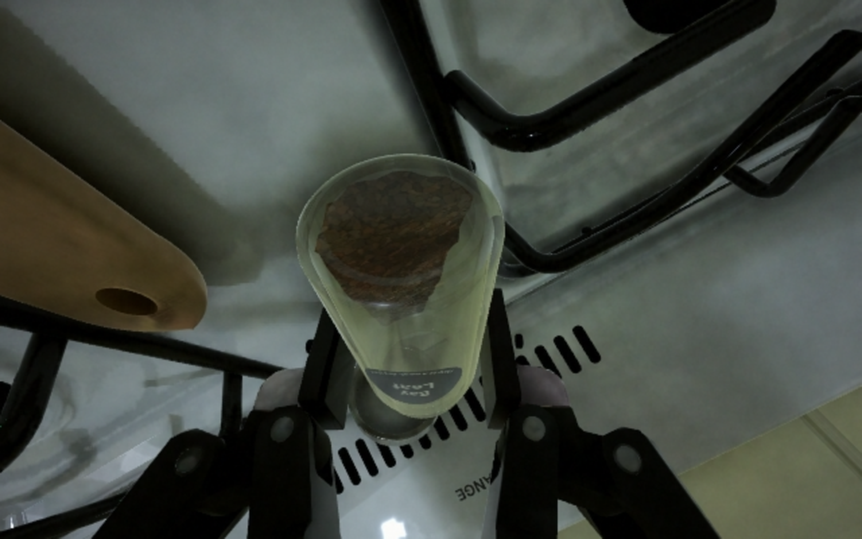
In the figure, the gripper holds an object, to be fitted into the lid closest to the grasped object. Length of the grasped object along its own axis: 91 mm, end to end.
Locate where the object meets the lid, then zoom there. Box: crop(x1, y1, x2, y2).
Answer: crop(240, 140, 590, 490)
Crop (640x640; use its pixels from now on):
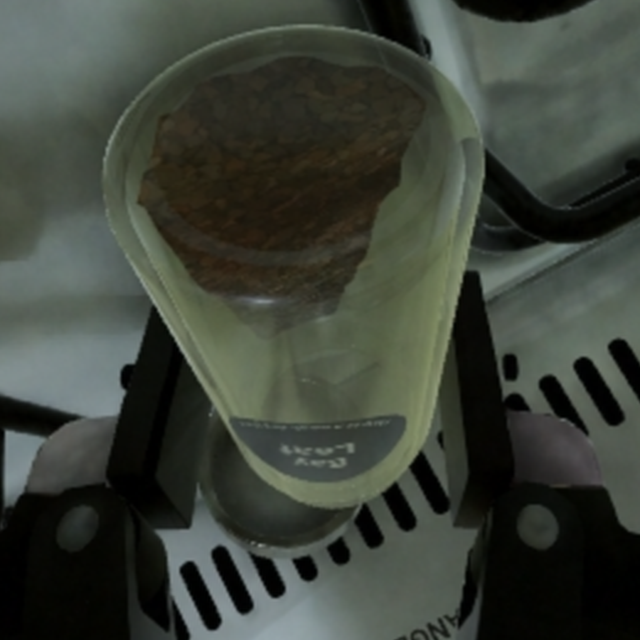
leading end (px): (334, 420)
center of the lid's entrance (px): (285, 452)
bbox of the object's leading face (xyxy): [251, 344, 418, 508]
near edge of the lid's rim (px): (283, 537)
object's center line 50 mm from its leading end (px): (318, 314)
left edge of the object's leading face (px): (251, 424)
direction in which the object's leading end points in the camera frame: [0.04, 0.58, 0.81]
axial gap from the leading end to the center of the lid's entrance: 17.0 mm
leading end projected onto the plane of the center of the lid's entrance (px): (332, 444)
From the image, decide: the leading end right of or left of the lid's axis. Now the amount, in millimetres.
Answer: right, 11.7 mm
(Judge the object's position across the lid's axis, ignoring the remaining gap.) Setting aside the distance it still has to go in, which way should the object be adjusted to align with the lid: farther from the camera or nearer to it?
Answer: Nearer
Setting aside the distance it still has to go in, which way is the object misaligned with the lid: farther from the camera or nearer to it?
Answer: Farther
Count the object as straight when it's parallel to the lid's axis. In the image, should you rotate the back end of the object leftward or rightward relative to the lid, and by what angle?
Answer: Rightward, 5°
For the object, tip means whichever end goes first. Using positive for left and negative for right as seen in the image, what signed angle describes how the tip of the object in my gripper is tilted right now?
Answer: -5°
